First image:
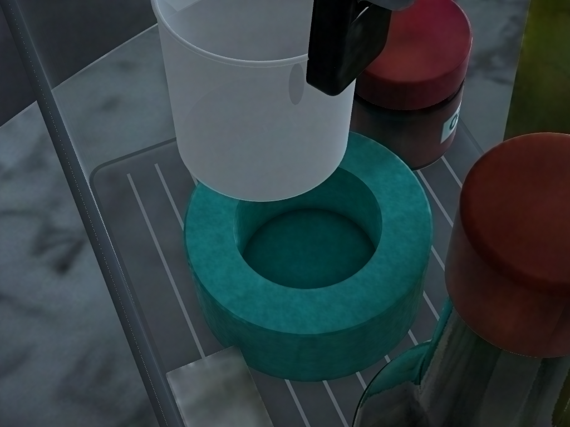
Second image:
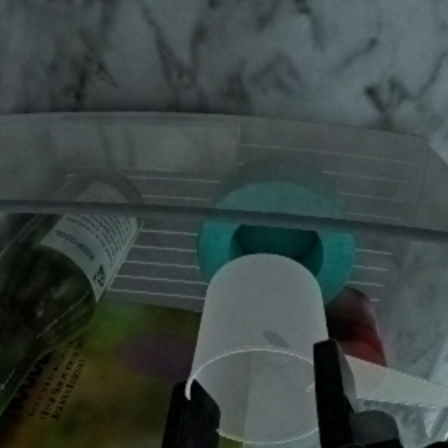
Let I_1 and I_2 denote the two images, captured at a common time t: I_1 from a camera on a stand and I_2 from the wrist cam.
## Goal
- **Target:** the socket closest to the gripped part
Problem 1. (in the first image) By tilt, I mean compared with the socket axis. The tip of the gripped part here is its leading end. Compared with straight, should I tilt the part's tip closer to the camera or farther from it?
Farther from the camera.
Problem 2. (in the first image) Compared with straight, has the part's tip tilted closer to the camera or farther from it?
Closer to the camera.
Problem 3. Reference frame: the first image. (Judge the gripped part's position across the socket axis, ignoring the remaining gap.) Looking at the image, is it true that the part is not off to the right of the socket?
Yes
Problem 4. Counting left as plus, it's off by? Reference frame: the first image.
10.9 mm
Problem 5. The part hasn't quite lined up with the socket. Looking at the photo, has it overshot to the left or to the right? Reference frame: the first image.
It has overshot to the left.
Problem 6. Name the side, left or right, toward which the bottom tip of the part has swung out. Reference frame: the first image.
left
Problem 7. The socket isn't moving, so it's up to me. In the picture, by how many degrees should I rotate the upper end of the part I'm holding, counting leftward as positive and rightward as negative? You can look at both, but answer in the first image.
3°
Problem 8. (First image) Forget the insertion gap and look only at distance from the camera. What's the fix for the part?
Move it away from the camera.
